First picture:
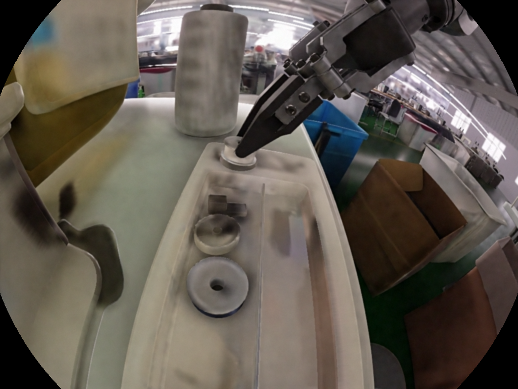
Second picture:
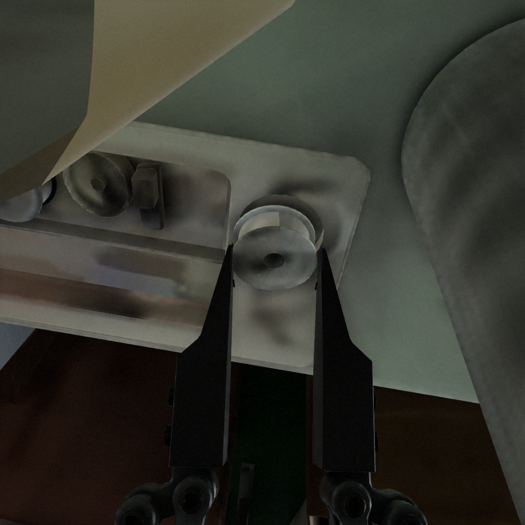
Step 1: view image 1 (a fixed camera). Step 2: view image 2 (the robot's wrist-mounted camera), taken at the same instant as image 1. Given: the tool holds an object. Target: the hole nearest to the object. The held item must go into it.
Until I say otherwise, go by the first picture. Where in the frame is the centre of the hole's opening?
(238, 160)
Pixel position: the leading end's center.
(238, 156)
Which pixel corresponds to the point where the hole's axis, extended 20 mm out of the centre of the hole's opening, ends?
(242, 135)
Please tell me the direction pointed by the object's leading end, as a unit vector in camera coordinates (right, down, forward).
[-0.27, 0.78, 0.57]
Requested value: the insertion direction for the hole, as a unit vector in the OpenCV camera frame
[-0.17, 0.73, 0.66]
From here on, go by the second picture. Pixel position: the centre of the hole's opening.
(279, 232)
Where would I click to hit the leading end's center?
(273, 237)
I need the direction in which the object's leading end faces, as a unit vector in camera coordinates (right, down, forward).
[0.02, -0.69, 0.72]
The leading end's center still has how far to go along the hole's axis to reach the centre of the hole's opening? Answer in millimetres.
3.6 mm
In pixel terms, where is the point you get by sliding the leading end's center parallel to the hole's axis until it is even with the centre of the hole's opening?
(274, 231)
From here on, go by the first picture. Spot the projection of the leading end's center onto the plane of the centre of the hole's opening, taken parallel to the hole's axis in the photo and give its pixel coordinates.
(238, 161)
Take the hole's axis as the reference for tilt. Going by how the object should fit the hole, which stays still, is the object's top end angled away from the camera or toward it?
The top end is angled 6 degrees away from the camera.
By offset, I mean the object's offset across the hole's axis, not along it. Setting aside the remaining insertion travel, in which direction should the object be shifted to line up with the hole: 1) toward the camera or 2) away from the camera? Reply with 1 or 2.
2
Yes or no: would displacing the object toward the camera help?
No
